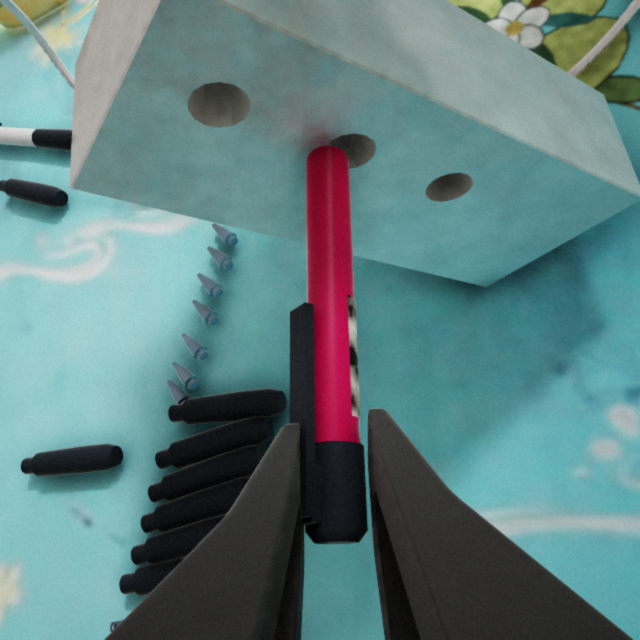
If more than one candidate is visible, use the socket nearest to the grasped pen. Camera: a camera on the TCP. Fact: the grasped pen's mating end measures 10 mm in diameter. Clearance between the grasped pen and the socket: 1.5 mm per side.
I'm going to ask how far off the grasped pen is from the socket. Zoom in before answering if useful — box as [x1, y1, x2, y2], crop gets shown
[210, 100, 410, 300]
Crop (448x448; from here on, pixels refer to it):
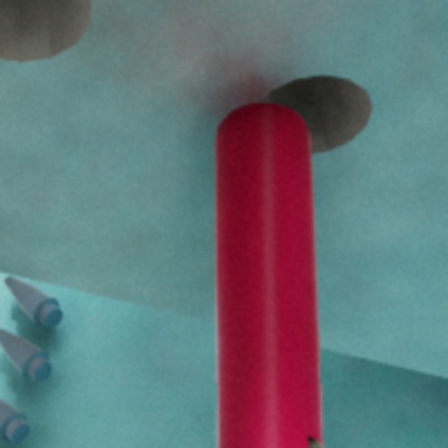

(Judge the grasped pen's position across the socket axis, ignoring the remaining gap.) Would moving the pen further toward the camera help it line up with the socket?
No

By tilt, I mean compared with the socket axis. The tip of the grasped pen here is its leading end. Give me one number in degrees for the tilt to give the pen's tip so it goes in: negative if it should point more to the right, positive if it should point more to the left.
+6.1°

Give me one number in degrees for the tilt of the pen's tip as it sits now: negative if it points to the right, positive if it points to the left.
-6.1°
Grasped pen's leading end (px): x=262, y=131
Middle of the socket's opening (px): x=312, y=116
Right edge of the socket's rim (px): x=372, y=105
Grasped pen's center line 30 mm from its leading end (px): x=268, y=387
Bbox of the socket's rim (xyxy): [252, 75, 371, 155]
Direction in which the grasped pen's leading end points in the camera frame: [-0.02, -0.92, 0.40]
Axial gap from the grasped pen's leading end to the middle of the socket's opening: 2 mm
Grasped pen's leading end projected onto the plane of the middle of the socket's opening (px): x=259, y=113
